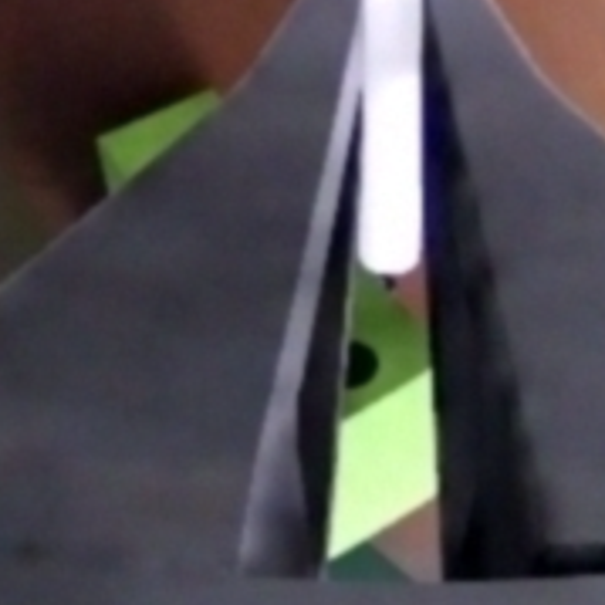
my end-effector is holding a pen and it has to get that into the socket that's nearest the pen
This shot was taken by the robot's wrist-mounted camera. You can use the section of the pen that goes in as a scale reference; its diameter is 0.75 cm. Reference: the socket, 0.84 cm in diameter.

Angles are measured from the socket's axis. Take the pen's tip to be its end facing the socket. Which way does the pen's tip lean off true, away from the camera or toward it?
Toward

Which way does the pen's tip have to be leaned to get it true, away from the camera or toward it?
Away

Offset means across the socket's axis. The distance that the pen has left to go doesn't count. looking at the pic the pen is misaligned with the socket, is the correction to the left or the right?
to the left

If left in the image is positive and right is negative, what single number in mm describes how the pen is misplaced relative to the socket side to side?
-5 mm
